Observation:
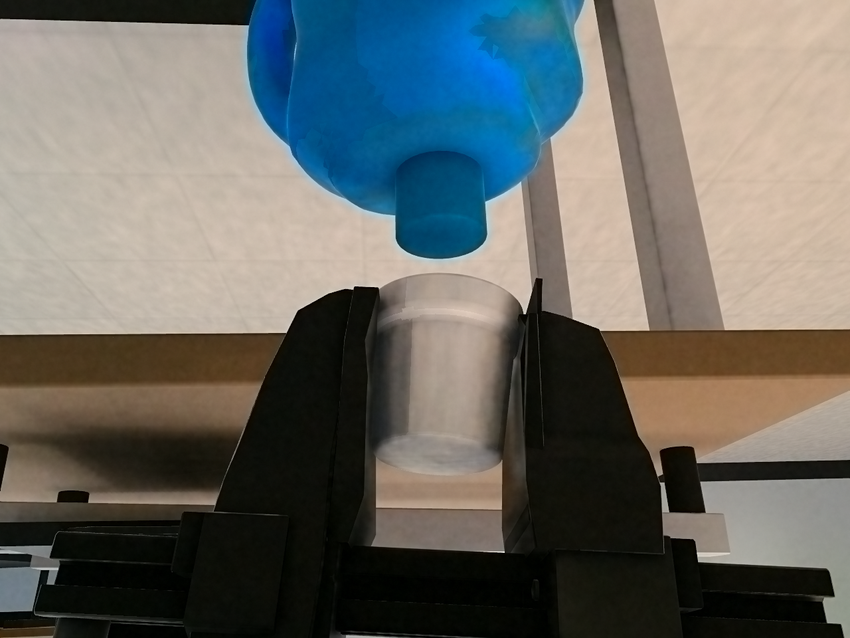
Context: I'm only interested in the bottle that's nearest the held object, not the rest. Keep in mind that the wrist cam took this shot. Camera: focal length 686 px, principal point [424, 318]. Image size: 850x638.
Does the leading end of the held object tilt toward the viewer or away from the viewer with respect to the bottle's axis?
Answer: Away
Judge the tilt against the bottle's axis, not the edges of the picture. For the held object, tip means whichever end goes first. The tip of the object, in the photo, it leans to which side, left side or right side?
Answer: right
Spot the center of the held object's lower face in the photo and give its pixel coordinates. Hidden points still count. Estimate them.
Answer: [445, 312]
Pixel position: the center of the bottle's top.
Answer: [441, 239]
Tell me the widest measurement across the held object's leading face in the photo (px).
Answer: 155
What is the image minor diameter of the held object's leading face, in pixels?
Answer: 76
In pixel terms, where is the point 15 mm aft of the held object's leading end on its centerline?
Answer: [440, 400]
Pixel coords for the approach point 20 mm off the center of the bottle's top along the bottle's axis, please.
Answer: [446, 351]
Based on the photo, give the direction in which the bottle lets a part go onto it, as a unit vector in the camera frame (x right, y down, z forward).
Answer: [-0.03, -0.92, 0.38]
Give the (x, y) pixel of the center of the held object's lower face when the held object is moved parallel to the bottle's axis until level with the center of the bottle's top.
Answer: [441, 239]
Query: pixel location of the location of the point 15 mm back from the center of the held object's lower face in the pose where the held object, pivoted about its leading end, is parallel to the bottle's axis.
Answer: [449, 403]
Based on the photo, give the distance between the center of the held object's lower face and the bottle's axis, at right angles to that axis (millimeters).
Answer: 0
